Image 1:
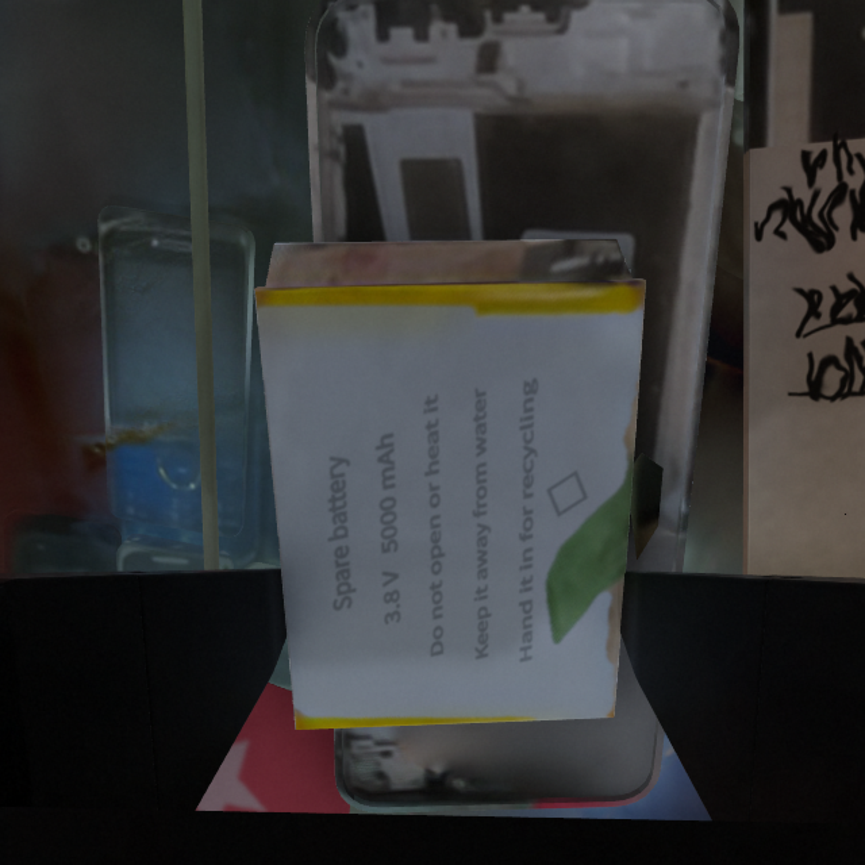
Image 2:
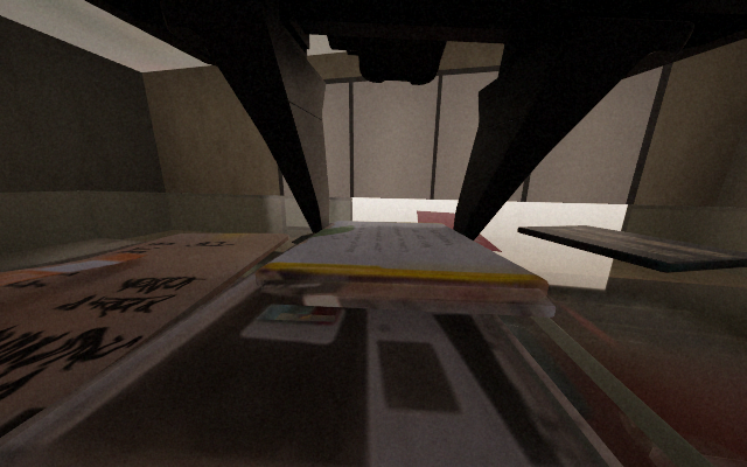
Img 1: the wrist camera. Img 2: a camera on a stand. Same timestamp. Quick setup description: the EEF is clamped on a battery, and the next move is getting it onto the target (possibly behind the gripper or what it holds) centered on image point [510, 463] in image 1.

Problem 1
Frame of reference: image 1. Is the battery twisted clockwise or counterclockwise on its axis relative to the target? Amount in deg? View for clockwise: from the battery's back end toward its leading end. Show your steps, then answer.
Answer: Across its leading end, its midline runs from (279, 505) to (625, 498)
Matched to the target, that would run from (278, 502) to (625, 501)
So it's rolled about 1° counterclockwise
Answer: Counterclockwise, 1°
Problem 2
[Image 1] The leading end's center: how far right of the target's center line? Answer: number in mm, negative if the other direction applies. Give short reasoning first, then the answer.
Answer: Leading end at (452, 502), target at (510, 463)
Gap along the axis ≈ 3.2 mm
Pushed straight on, it lands at (451, 495)
Its miss has a component of 64.4 px left
Scale that way ≈ 5.62 px/mm
Offset = 64.4 / 5.62 = 11.5 mm
Answer: -11.5
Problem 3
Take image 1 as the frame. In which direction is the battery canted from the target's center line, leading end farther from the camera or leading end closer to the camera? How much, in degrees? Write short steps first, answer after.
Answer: If it were straight, the battery would be seen about 22° from end-on
It's seen about 24° from end-on
Its back end leans 24 - 22 = 2° farther from the camera, so its leading end points closer to the camera
Answer: Closer, 2°
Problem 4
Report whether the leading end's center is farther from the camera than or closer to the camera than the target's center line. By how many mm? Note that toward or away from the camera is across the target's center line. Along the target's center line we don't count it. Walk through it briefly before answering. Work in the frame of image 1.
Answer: Image 1: leading end at (452, 502), target at (510, 463)
Image 2: leading end at (391, 248), target at (362, 261)
Let g be the gap along the axis, d the offset away from image 1's camera, and s the offset to the right in image 1
s ≈ -11.5 mm
In image 1 it looks 2.8 mm out along the axis: 0.34 g + 0.93 d + 0.12 s = 2.8
In image 2 it looks 4.6 mm out along the axis: 0.94 g + 0.34 d - 0.04 s = 4.6
Solving: g = 3.2 mm, d = 3.3 mm
Answer: Farther, 3.3 mm
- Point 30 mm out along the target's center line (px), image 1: (536, 533)
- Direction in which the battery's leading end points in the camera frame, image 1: [-0.01, -0.32, 0.95]
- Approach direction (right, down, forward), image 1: [-0.02, -0.28, 0.96]
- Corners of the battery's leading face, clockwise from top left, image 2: (235, 304), (336, 227), (441, 230), (573, 319)
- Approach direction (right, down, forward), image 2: [-0.01, 0.97, 0.23]
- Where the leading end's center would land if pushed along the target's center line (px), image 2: (390, 256)
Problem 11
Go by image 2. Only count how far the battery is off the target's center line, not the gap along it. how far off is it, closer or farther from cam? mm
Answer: farther, 5.5 mm
